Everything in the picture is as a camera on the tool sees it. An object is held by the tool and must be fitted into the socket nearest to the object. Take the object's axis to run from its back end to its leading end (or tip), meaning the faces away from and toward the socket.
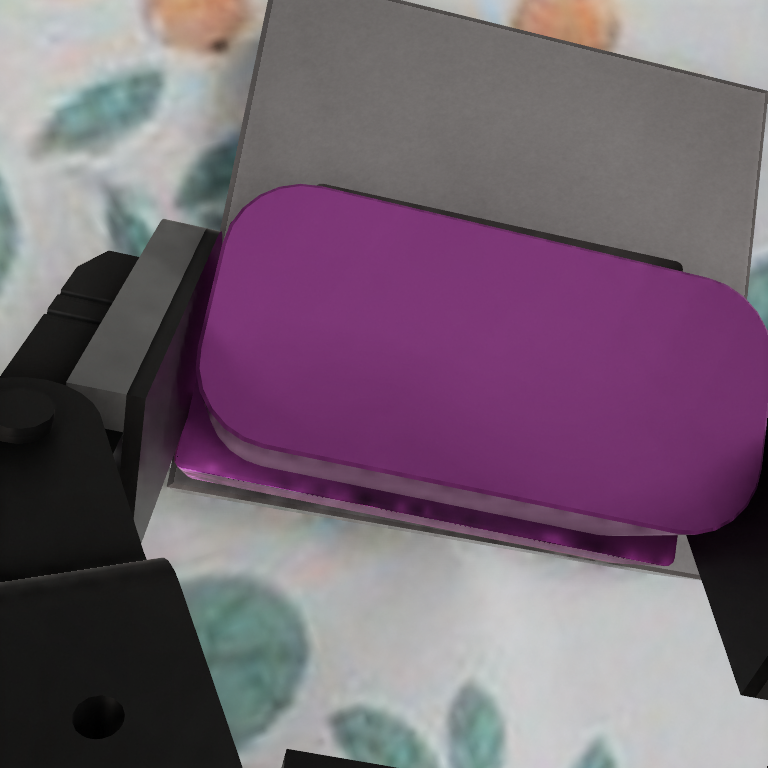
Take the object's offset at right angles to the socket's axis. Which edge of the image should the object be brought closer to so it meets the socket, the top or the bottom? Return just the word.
top
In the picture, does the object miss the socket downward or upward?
It misses downward in the picture.
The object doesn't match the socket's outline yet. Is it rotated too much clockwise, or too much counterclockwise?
It's rotated too much clockwise.
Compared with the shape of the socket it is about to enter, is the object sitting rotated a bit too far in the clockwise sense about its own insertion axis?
Yes
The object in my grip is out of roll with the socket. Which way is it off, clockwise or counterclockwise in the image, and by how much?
Clockwise, by 2°.
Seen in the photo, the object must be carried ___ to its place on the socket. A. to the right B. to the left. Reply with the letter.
A
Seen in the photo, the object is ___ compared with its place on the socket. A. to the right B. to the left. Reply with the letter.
B
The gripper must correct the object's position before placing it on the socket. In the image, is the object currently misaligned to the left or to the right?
To the left
